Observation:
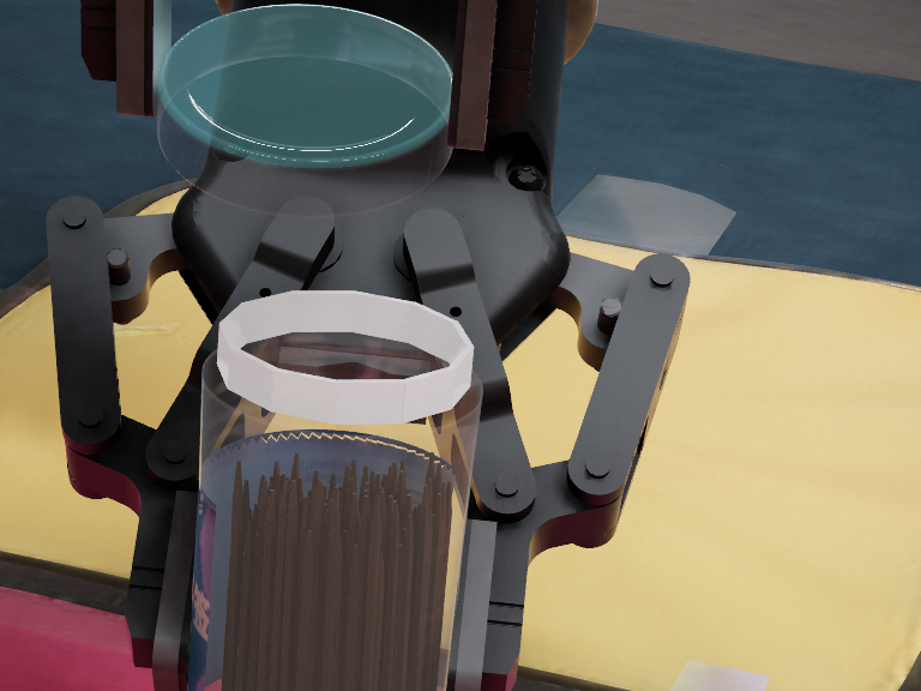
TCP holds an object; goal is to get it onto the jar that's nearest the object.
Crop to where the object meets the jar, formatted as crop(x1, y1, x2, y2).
crop(0, 20, 570, 590)
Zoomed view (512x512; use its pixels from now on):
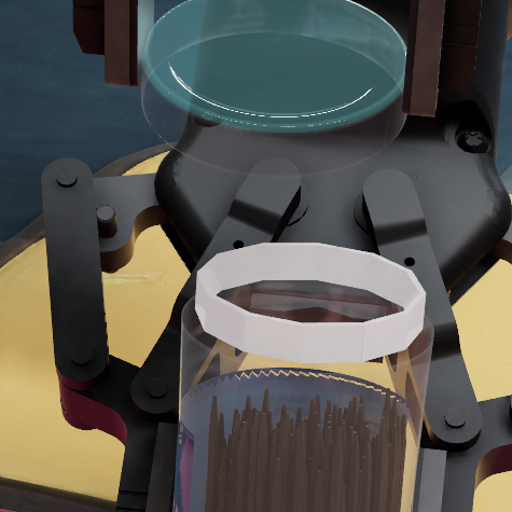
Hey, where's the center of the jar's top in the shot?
(311, 282)
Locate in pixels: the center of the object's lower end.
(274, 102)
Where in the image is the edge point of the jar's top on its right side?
(424, 290)
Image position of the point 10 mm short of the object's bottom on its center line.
(276, 61)
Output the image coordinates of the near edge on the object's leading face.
(268, 178)
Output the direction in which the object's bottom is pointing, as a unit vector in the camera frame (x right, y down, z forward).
[-0.07, 0.80, 0.60]
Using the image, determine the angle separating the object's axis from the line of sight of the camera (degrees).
57°
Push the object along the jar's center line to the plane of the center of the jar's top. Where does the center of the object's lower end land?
(261, 283)
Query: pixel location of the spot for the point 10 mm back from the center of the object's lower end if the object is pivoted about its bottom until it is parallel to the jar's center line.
(277, 55)
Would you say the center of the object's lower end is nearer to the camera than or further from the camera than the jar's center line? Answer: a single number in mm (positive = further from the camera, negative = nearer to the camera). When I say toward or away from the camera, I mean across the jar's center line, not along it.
-2.8
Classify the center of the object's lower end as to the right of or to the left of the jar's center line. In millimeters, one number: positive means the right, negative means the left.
-10.5
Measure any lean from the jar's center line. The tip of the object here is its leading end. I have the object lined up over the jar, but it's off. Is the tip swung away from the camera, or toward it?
Away from the camera.
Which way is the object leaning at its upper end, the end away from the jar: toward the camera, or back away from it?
Toward the camera
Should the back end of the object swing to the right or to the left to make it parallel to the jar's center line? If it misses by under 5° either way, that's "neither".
neither
